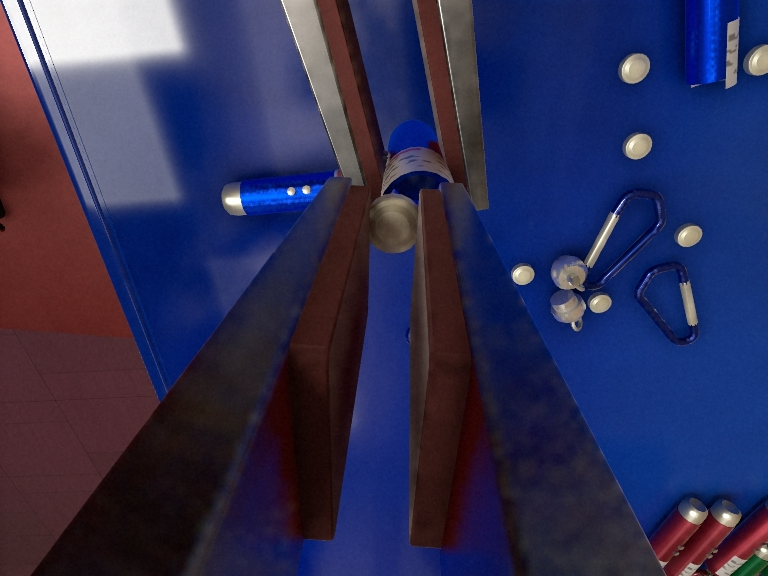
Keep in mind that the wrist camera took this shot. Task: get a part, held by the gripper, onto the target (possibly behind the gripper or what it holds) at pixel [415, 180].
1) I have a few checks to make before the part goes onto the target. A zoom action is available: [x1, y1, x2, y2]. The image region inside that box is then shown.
[310, 100, 480, 270]
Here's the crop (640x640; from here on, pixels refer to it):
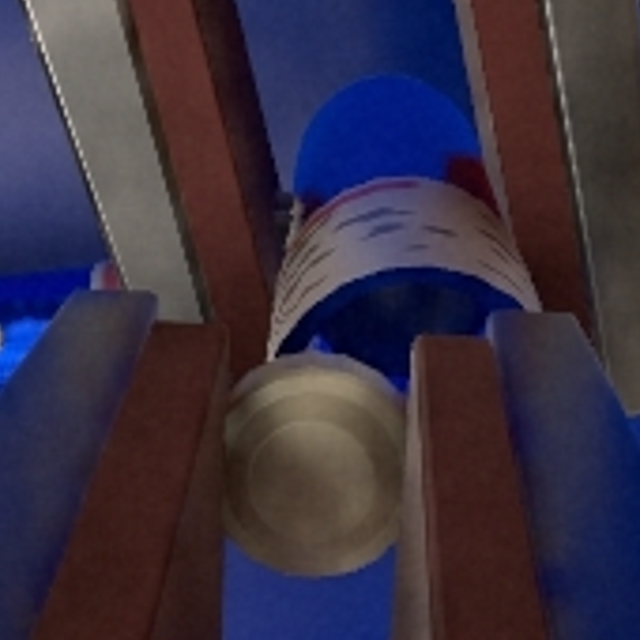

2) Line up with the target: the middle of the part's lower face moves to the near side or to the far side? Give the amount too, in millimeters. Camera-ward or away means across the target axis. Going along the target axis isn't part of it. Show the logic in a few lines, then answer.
Leading end at (314, 454), target at (395, 304)
Gap along the axis ≈ 23.3 mm
Pushed straight on, it lands at (325, 296)
Its miss has a component of 8.4 px to the near side
Scale that way ≈ 18.31 px/mm
Offset = 8.4 / 18.31 = 0.5 mm
Answer: Far side, 0.5 mm

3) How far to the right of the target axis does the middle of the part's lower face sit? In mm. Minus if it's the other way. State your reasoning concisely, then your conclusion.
Leading end at (314, 454), target at (395, 304)
Gap along the axis ≈ 23.3 mm
Pushed straight on, it lands at (325, 296)
Its miss has a component of 70.9 px left
Scale that way ≈ 18.58 px/mm
Offset = 70.9 / 18.58 = 3.8 mm
Answer: -3.8

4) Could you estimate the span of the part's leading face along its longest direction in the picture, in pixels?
214 px

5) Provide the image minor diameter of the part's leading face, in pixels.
203 px

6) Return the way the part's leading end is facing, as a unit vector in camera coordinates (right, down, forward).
[0.05, -0.44, 0.90]

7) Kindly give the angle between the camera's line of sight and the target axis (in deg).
16°

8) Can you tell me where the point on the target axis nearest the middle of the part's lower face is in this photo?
(405, 464)
